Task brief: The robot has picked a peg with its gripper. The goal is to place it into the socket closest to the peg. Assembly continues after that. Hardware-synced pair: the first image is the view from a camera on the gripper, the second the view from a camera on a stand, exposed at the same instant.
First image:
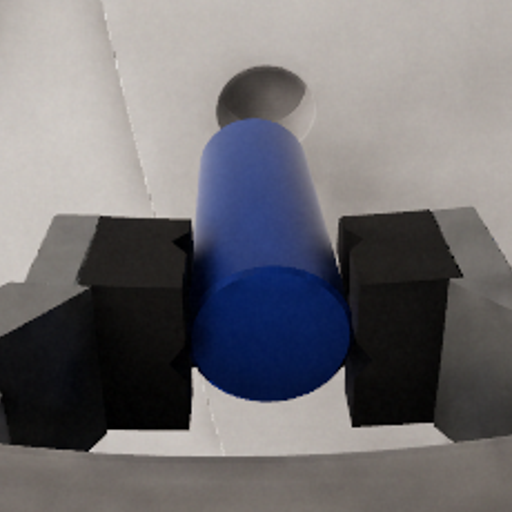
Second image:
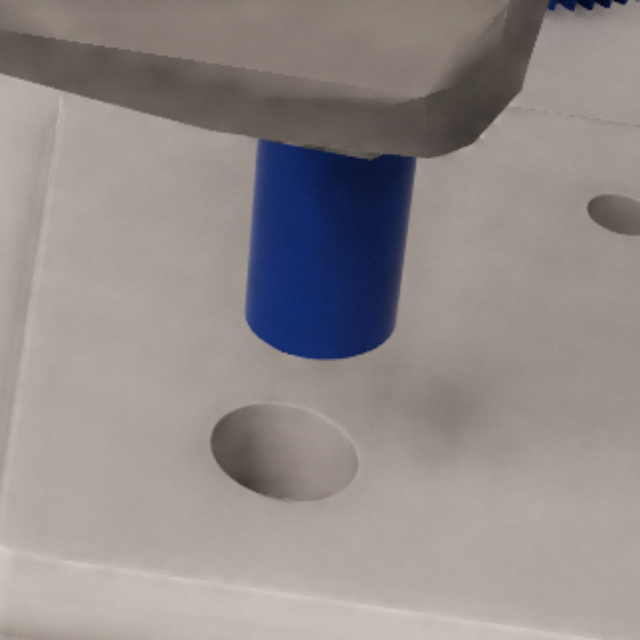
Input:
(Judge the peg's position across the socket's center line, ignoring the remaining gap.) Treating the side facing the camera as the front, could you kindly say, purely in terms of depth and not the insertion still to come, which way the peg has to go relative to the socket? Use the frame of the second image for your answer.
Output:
Toward the back
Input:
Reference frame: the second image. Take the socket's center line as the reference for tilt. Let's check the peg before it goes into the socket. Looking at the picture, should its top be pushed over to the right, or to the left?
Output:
Right
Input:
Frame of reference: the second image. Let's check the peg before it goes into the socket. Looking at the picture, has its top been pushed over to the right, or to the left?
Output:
Left
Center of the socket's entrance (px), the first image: (265, 111)
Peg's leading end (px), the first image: (253, 168)
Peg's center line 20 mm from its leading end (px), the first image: (258, 221)
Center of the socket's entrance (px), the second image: (285, 450)
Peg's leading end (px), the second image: (320, 317)
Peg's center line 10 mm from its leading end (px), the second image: (327, 238)
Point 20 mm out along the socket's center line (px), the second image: (319, 308)
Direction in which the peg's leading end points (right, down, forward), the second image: [0.00, 0.73, 0.68]
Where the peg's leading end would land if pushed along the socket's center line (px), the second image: (283, 466)
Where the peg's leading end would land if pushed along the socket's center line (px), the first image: (249, 113)
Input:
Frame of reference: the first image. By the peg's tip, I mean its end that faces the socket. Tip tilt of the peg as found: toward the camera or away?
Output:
As found, the tip is tilted 7° away from the camera.
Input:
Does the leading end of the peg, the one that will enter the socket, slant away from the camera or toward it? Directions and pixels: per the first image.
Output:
away
